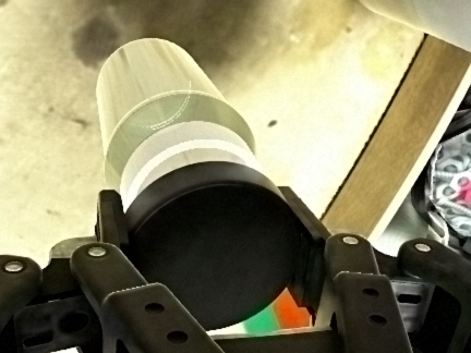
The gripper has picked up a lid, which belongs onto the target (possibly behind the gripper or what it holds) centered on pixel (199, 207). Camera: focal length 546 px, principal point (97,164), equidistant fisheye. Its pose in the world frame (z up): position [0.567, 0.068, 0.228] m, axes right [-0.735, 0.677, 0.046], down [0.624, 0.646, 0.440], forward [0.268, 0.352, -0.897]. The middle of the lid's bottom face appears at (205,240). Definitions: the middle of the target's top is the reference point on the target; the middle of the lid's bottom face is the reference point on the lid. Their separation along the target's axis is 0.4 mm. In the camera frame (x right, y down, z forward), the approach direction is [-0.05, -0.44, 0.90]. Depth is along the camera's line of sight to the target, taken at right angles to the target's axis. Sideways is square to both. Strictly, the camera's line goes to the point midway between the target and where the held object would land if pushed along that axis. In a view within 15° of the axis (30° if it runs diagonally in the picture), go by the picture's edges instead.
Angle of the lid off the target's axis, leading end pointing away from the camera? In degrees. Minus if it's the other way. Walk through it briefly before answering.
Leading end at (205,240)
10 mm back along its center line: (213,262)
If it were straight, that would be at (213,261)
The difference has a component of 0.3 px away from the camera
At about 2.92 px/mm, that's 0.3 / 2.92 = 0.1 mm
Its rear end leans asin(0.1 / 10) = 1° that way, so its leading end points toward the camera
Answer: -1

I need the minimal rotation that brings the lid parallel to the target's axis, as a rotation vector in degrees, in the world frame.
[0, 0, 0]

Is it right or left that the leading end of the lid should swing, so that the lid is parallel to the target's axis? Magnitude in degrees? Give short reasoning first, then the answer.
Leading end at (205,240)
10 mm back along its center line: (213,262)
If it were straight, that would be at (213,261)
The difference has a component of 0.1 px left
At about 3.79 px/mm, that's 0.1 / 3.79 = 0.0 mm
Its rear end leans asin(0.0 / 10) = 0° that way
Answer: 0°

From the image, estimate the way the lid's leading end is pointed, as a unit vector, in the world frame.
[-0.01, -0.01, -1.00]

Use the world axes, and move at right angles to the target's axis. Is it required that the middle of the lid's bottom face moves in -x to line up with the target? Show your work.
Move right ≈ 1.7 mm, along [-0.94, 0.33, 0.00]
Move away from the camera ≈ -10.7 mm, along [0.33, 0.94, 0.00]
x: 1.7 × -0.94 + -10.7 × 0.33 = -5.1 mm
Answer: yes

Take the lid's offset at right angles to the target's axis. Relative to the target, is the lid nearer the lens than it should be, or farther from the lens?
Farther

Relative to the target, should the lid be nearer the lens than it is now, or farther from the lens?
Nearer
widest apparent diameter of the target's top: 148 px
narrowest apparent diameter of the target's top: 124 px
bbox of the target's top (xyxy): [124, 138, 269, 267]
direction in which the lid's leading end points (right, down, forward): [-0.05, -0.45, 0.89]
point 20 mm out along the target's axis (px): (216,250)
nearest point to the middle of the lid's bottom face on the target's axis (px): (199,208)
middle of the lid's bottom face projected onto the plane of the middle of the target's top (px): (204,239)
